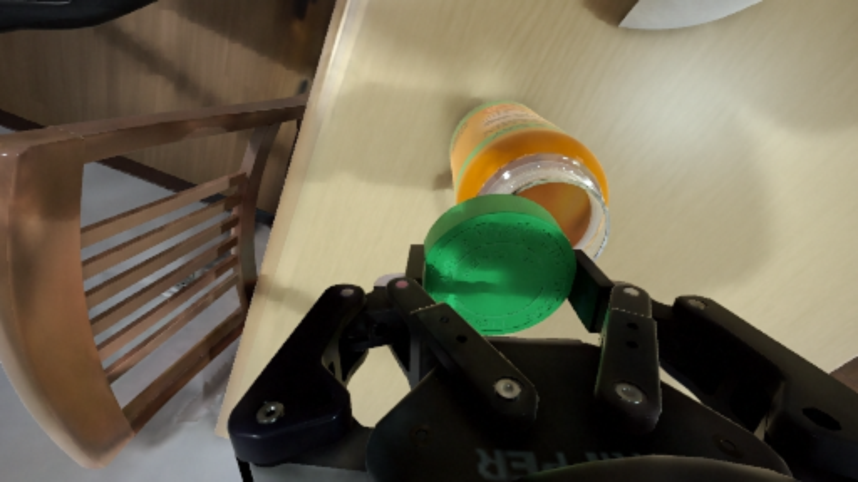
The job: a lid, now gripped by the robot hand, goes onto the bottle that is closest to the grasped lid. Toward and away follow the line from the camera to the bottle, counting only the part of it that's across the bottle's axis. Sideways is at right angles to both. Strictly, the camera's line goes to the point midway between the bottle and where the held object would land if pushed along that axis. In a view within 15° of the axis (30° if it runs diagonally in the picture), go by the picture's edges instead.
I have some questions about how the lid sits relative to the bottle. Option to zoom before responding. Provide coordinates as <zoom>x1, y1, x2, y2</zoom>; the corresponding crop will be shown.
<zoom>280, 90, 640, 450</zoom>
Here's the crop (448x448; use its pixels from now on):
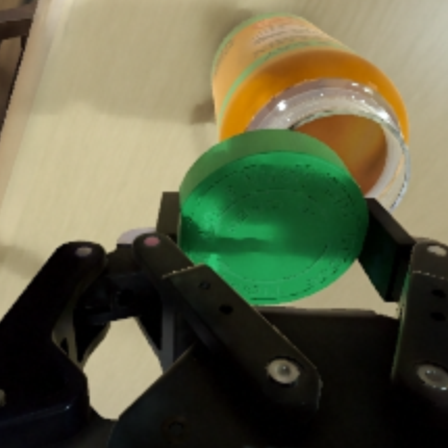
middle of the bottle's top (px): (332, 183)
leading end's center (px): (263, 210)
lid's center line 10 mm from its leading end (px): (267, 225)
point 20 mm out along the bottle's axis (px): (347, 209)
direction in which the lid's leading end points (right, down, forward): [0.00, -0.52, 0.86]
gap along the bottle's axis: 8 mm
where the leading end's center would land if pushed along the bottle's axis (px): (260, 200)
